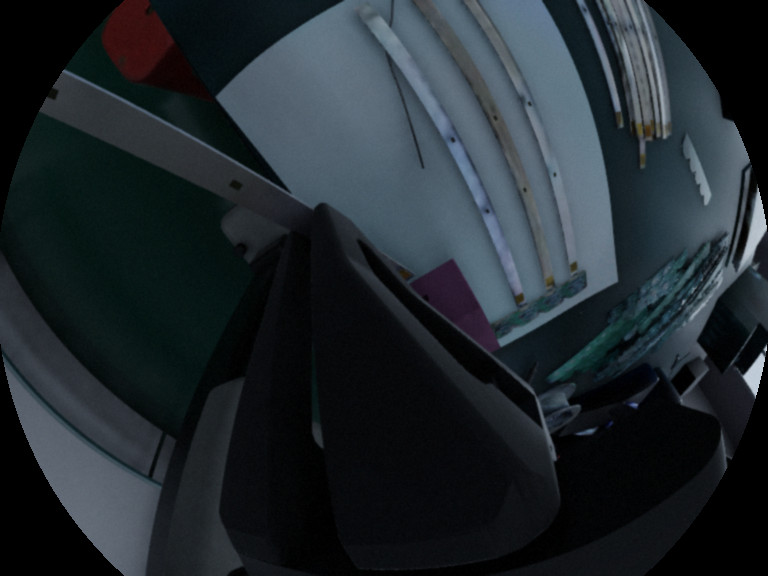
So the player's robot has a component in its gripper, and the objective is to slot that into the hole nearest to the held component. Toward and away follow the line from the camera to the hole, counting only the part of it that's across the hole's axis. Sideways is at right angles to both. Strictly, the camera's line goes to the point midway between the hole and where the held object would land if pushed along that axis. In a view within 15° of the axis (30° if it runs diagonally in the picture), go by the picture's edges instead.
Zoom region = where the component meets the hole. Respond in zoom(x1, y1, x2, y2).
zoom(370, 250, 470, 350)
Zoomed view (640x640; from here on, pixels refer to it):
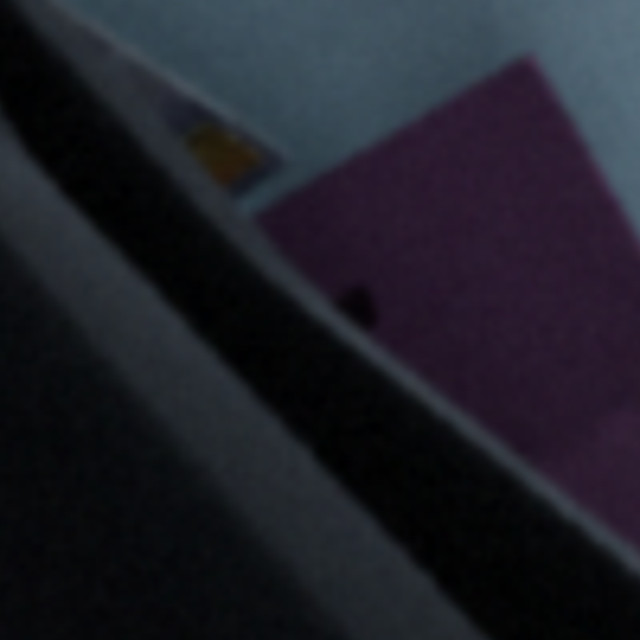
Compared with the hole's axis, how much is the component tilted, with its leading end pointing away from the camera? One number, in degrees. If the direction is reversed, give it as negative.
18.2
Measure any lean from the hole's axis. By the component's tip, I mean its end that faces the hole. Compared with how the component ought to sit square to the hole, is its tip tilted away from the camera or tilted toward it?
Away from the camera
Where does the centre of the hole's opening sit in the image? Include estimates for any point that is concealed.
(308, 340)
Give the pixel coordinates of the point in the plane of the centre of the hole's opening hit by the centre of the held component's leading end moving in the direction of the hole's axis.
(316, 279)
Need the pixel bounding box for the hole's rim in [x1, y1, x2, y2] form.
[237, 283, 381, 397]
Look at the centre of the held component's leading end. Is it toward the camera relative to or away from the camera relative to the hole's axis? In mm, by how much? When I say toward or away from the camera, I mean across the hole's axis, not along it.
4.4 mm away
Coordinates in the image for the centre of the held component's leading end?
(240, 188)
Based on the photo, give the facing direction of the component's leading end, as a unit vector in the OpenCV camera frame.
[0.49, 0.21, 0.85]
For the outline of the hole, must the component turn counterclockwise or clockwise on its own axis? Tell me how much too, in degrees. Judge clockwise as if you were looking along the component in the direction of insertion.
2.8° clockwise
